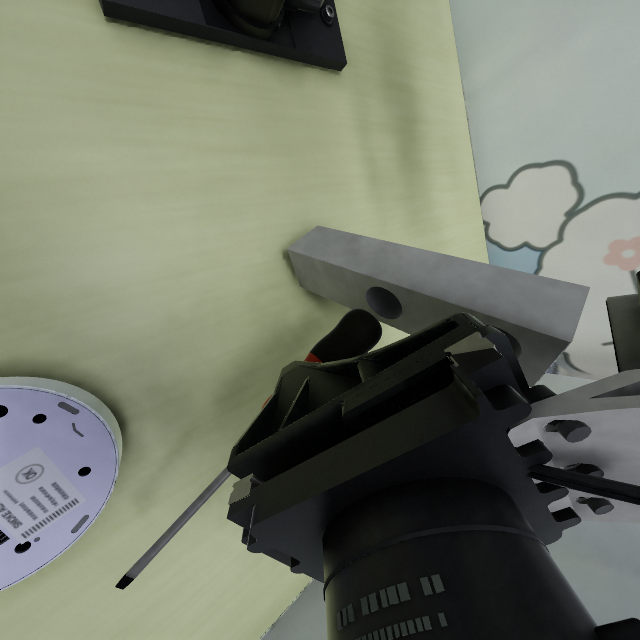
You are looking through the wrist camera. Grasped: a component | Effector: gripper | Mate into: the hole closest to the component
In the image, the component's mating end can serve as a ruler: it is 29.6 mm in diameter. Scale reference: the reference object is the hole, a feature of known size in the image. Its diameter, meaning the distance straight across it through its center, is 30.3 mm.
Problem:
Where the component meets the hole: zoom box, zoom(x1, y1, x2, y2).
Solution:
zoom(340, 270, 440, 370)
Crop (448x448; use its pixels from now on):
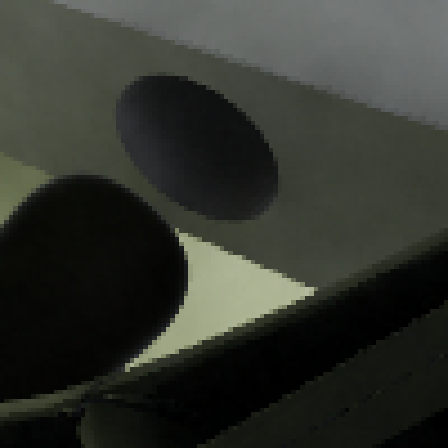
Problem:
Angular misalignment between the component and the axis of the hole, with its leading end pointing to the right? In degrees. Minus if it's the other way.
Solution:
1.7
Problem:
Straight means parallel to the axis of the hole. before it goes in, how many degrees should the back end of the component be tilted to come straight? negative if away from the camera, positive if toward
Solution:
+11.3°
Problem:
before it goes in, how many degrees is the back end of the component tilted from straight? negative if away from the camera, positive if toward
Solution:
-11.3°
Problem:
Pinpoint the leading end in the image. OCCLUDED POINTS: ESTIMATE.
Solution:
[139, 215]
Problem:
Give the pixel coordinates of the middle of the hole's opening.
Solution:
[193, 150]
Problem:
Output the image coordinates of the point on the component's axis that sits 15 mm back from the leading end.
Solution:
[76, 282]
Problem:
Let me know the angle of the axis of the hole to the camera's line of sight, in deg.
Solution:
53.2 deg
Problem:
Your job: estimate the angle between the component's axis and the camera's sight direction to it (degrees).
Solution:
68.6 deg
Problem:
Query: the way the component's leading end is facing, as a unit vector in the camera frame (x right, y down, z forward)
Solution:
[0.69, -0.69, 0.23]
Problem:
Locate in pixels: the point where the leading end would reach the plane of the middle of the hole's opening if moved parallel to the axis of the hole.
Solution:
[194, 152]
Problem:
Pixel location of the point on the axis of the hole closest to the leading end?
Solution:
[138, 214]
